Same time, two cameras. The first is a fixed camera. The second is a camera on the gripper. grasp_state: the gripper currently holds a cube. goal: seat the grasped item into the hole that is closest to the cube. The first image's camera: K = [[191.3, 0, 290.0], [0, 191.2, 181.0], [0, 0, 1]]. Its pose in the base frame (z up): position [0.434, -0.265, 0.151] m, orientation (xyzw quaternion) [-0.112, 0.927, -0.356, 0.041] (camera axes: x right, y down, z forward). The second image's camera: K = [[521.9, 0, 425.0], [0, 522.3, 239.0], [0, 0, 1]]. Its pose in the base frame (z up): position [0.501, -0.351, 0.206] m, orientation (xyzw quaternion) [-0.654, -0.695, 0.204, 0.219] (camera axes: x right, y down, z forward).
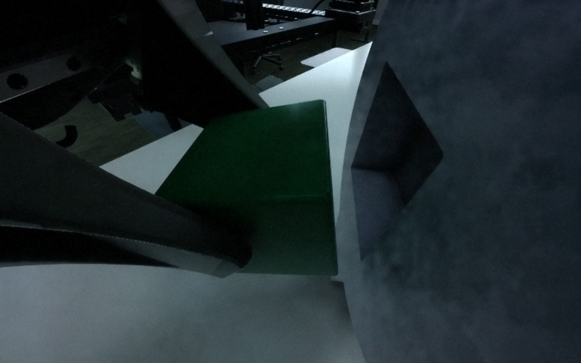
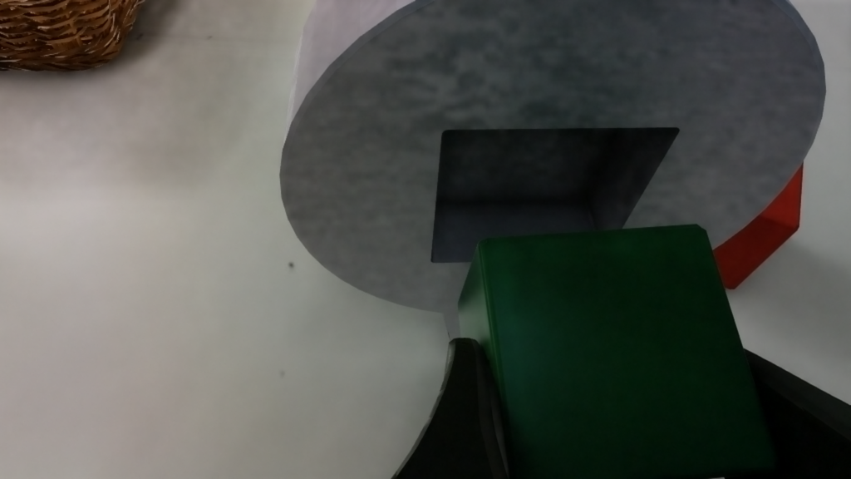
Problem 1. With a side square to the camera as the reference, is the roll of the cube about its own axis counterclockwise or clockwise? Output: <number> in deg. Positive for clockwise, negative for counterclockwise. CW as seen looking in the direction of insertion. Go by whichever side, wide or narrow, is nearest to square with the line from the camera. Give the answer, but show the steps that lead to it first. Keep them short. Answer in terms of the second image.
Across its leading end, its midline runs from (465, 274) to (654, 261)
Square to the camera, that would run from (467, 283) to (664, 250)
So it's rolled about 19° clockwise
=> 19
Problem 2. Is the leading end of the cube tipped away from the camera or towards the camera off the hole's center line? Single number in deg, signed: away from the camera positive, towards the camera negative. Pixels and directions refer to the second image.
-12
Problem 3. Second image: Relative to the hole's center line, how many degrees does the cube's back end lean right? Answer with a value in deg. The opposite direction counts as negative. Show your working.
Leading end at (561, 267)
30 mm back along its center line: (584, 388)
If it were straight, that would be at (588, 382)
The difference has a component of 4.9 px left
At about 4.52 px/mm, that's 4.9 / 4.52 = 1.1 mm
Its back end leans asin(1.1 / 30) = 2° that way, so its leading end points right
=> -2
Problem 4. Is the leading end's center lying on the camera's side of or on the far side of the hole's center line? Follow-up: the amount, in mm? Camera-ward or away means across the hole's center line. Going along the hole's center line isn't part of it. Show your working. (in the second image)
The second image: leading end at (561, 267), hole at (537, 205)
The first image: leading end at (332, 187), hole at (373, 164)
Let g be the gap along the axis, d the offset away from the second image's camera, and s the offset to the right in the second image
s ≈ 2.3 mm
In the second image it looks 16.9 mm out along the axis: 0.8 g + 0.59 d - 0.01 s = 16.9
In the first image it looks 10.3 mm across the axis (down is positive): 0.94 d + 0.35 s = 10.3
Solving: g = 13.7 mm, d = 10.1 mm
=> far side, 10.1 mm
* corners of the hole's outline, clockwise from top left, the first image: (386, 60), (445, 155), (360, 262), (350, 167)
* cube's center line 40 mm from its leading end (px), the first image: (237, 193)
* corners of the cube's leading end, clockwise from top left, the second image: (477, 236), (706, 221), (618, 289), (456, 301)
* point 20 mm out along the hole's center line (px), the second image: (552, 272)
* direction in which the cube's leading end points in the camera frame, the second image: [-0.09, -0.92, 0.38]
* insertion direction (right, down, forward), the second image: [-0.06, -0.82, 0.57]
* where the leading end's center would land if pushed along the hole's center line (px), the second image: (551, 225)
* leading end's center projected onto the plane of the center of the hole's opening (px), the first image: (367, 191)
